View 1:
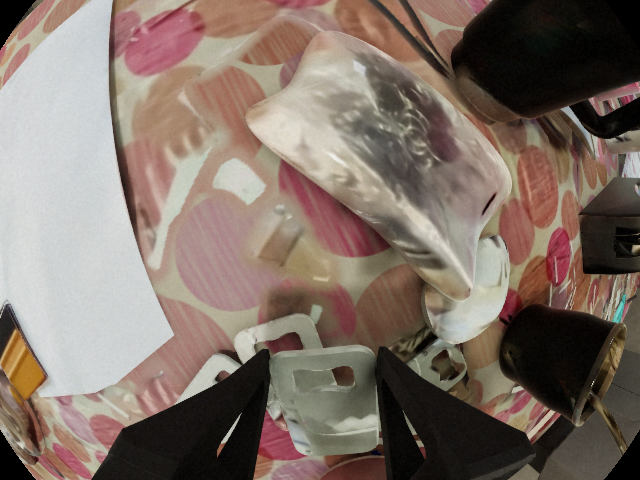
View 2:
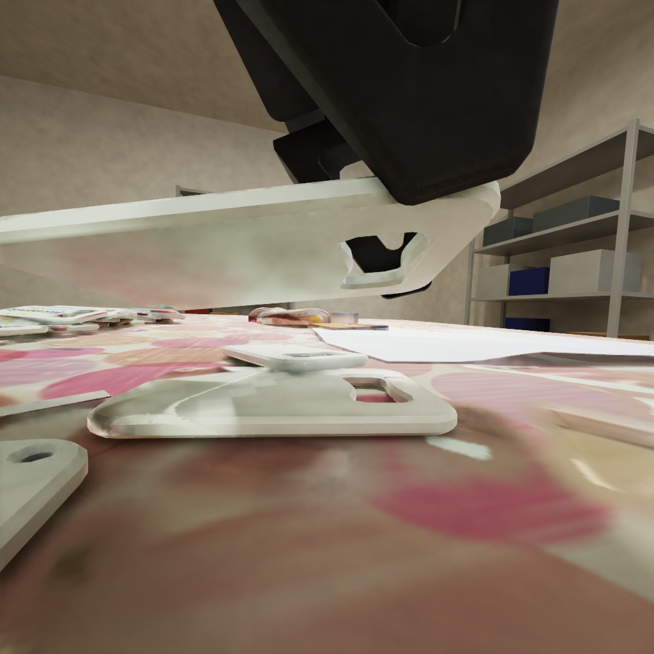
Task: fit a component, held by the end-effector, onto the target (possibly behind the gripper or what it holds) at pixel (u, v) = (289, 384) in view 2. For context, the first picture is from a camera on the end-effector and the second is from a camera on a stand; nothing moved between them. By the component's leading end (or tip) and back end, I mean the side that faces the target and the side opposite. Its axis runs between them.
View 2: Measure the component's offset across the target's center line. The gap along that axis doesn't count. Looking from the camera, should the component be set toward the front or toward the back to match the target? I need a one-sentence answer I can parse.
It should be set toward the back.

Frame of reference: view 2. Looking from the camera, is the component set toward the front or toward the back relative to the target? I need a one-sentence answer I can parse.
It is set toward the front.

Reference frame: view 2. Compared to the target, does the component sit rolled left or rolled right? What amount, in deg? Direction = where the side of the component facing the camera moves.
10° left

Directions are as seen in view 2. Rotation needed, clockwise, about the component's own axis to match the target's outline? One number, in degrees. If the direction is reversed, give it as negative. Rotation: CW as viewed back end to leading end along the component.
-10

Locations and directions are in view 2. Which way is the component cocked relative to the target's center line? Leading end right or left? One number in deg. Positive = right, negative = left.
+3

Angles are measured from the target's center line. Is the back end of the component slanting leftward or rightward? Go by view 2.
It slants leftward.

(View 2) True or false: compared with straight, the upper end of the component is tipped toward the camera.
False

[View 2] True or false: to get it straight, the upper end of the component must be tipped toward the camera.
True
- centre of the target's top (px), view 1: x=293, y=382
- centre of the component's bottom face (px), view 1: x=330, y=409
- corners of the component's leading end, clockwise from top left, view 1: x=265, y=350, x=374, y=340, x=377, y=445, x=298, y=451
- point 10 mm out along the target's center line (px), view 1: x=294, y=391
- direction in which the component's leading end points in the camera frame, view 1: [0.04, -0.18, 0.98]
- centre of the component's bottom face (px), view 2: x=265, y=277
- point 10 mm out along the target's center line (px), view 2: x=290, y=351
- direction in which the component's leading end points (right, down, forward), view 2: [0.06, 0.99, -0.15]
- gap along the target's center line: 29.4 mm
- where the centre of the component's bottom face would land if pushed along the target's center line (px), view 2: x=262, y=404
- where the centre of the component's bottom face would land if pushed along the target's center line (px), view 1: x=321, y=380

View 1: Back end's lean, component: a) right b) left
b

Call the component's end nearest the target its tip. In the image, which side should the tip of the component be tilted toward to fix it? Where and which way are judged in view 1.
Left
